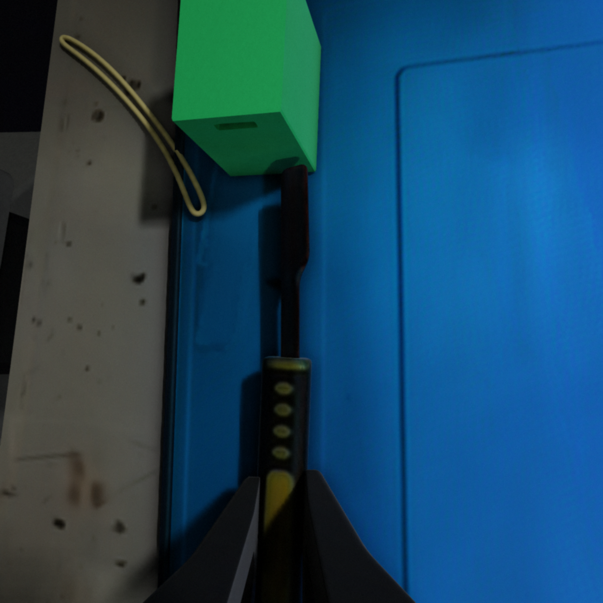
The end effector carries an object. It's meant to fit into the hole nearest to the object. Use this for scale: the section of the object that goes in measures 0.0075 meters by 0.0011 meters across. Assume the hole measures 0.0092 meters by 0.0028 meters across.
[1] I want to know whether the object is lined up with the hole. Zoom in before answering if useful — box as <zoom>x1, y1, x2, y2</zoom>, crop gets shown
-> <zoom>170, 80, 430, 340</zoom>
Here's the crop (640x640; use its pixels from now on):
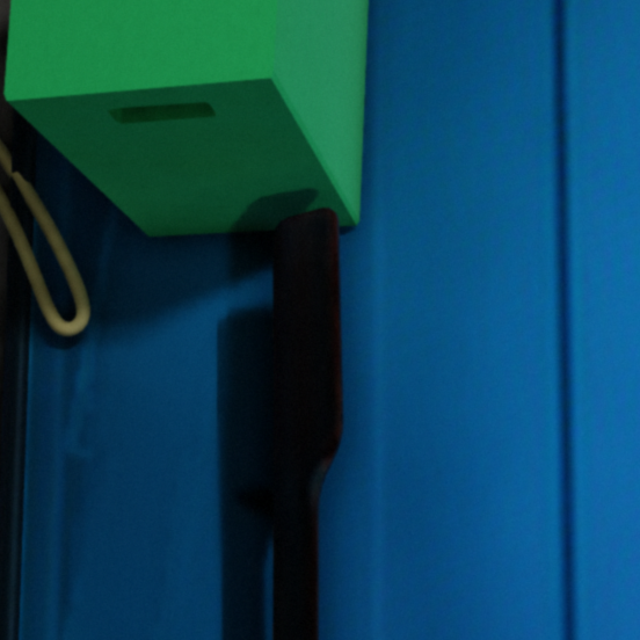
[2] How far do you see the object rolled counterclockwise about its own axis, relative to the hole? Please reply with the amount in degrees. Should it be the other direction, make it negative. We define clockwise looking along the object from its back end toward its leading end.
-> +3
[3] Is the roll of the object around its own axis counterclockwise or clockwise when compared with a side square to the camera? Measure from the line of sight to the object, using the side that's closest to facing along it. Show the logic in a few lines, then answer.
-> Across its leading end, its midline runs from (278, 211) to (339, 207)
Square to the camera, that would run from (276, 208) to (340, 211)
So it's rolled about 19° counterclockwise
So: counterclockwise
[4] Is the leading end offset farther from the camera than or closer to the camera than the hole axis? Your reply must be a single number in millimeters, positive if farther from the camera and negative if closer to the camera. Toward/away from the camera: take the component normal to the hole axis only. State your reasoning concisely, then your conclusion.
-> Leading end at (308, 209), hole at (161, 112)
Gap along the axis ≈ 3.5 mm
Pushed straight in, it lands at (310, 173)
Its miss has a component of 49.0 px farther from the camera
Scale that way ≈ 4.88 px/mm
Offset = 49.0 / 4.88 = 10.0 mm
So: +10.0
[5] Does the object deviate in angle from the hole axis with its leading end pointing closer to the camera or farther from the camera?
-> closer
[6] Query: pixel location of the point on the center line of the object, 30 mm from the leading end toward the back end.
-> (296, 527)
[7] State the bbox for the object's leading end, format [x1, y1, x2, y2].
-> [276, 205, 340, 213]
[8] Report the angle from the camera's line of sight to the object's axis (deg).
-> 71°
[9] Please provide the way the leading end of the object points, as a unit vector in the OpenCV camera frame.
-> [0.04, -1.00, 0.06]
